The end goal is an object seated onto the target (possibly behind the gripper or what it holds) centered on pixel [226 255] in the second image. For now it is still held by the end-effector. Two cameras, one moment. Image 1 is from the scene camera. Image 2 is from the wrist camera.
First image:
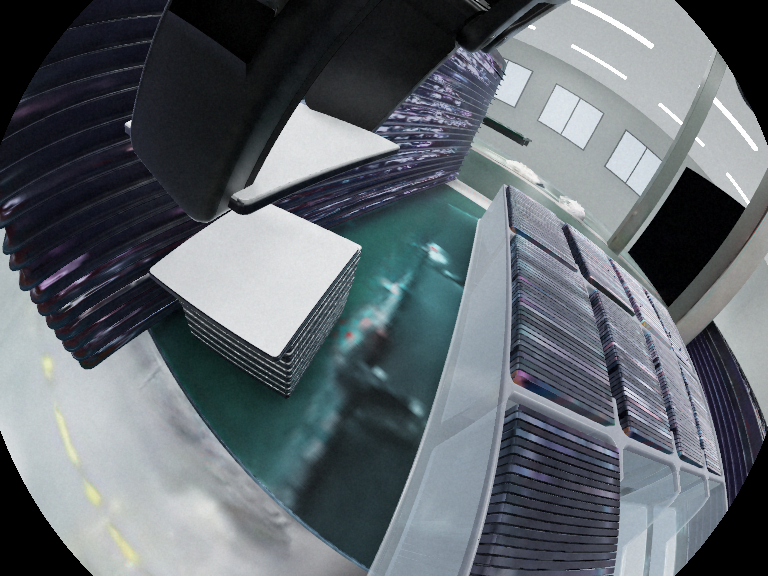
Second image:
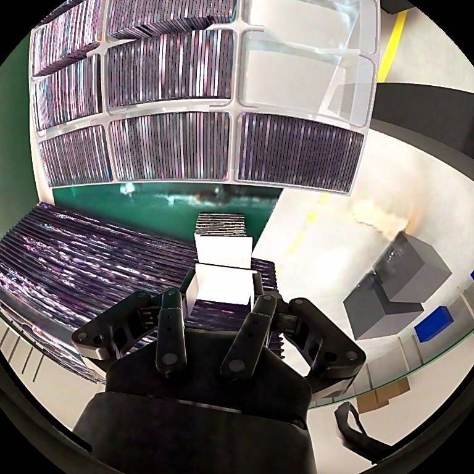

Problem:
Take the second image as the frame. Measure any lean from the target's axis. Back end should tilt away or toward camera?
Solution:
away
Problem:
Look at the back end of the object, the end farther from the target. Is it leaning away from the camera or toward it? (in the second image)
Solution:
Toward it
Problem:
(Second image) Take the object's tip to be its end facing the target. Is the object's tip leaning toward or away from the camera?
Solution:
It's leaning away from the camera.
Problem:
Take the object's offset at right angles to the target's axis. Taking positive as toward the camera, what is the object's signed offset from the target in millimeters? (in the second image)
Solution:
-1.0 mm
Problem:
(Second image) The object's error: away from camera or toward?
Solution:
Away from the camera.
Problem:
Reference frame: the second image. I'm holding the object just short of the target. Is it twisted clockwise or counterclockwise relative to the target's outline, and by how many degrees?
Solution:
Clockwise, 8 degrees.
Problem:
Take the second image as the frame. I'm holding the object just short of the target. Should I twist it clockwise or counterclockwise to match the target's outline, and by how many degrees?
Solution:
Counterclockwise, 8 degrees.
